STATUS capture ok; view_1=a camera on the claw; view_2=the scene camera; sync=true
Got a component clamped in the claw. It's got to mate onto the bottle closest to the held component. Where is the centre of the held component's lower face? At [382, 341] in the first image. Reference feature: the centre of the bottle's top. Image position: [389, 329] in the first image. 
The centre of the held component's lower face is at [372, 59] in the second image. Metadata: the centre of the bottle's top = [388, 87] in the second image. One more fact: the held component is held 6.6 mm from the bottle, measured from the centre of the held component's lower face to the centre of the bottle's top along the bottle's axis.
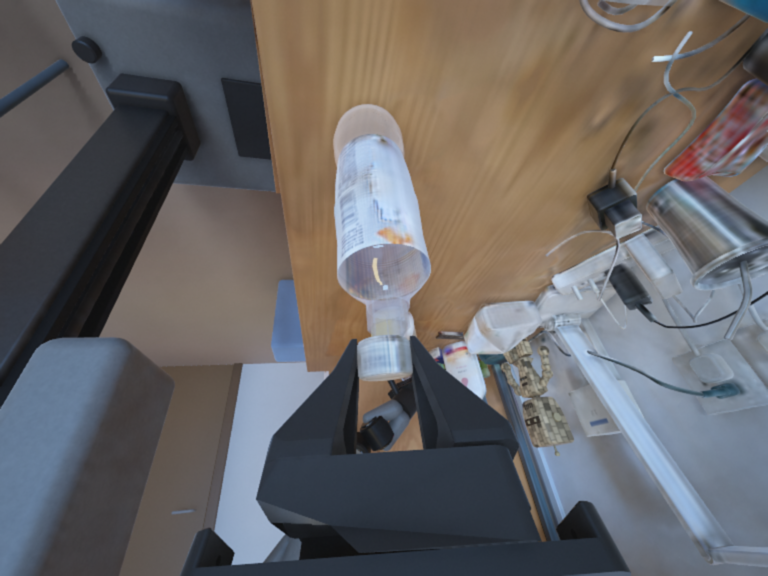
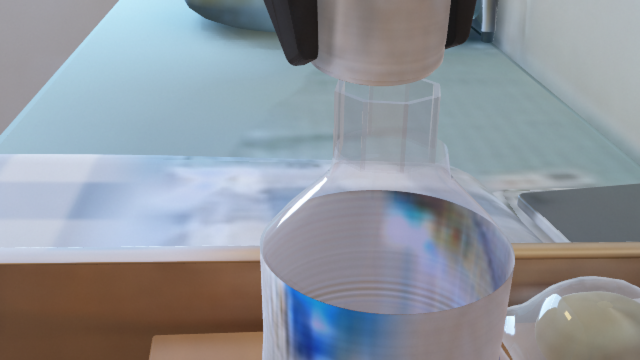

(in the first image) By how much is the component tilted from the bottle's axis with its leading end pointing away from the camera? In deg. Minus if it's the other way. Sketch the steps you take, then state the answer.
If it were straight, the component would be seen about 66° from end-on
It's seen about 76° from end-on
Its rear end leans 76 - 66 = 10° further from the camera, so its leading end points nearer to the camera
Answer: -10
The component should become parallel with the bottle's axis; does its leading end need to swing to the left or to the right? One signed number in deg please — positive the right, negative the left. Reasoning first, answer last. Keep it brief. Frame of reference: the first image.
Leading end at [382, 341]
10 mm back along its center line: [384, 359]
If it were straight, that would be at [384, 358]
The difference has a component of 0.4 px to the left
At about 1.88 px/mm, that's 0.4 / 1.88 = 0.2 mm
Its rear end leans asin(0.2 / 10) = 1° that way, so its leading end points to the right
Answer: -1
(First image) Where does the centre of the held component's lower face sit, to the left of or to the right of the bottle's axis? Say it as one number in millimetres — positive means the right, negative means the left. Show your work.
Leading end at [382, 341], bottle at [389, 329]
Gap along the axis ≈ 6.6 mm
Pushed straight on, it lands at [381, 330]
Its miss has a component of 7.5 px to the left
Scale that way ≈ 1.78 px/mm
Offset = 7.5 / 1.78 = 4.2 mm
Answer: -4.2
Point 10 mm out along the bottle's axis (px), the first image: [391, 345]
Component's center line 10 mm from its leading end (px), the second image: [376, 14]
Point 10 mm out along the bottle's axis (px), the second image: [390, 41]
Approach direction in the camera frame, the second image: [-0.02, 0.91, 0.41]
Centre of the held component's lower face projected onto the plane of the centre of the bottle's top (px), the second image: [370, 89]
